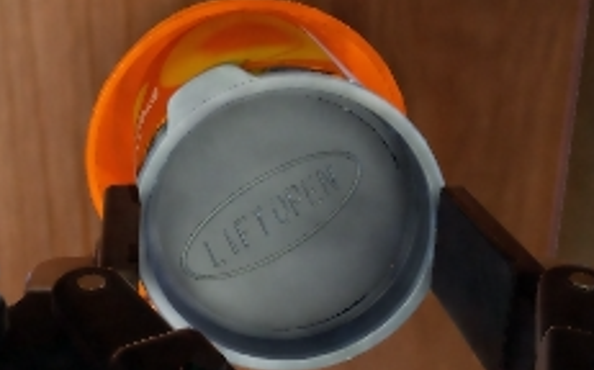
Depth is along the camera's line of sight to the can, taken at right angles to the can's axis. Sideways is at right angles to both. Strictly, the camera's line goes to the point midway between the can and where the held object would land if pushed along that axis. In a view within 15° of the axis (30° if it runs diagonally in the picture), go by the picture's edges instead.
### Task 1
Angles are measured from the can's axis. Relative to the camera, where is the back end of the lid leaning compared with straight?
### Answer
Toward the camera
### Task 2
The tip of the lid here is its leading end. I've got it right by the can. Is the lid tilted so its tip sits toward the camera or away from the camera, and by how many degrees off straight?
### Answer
Tip away from the camera, 6°
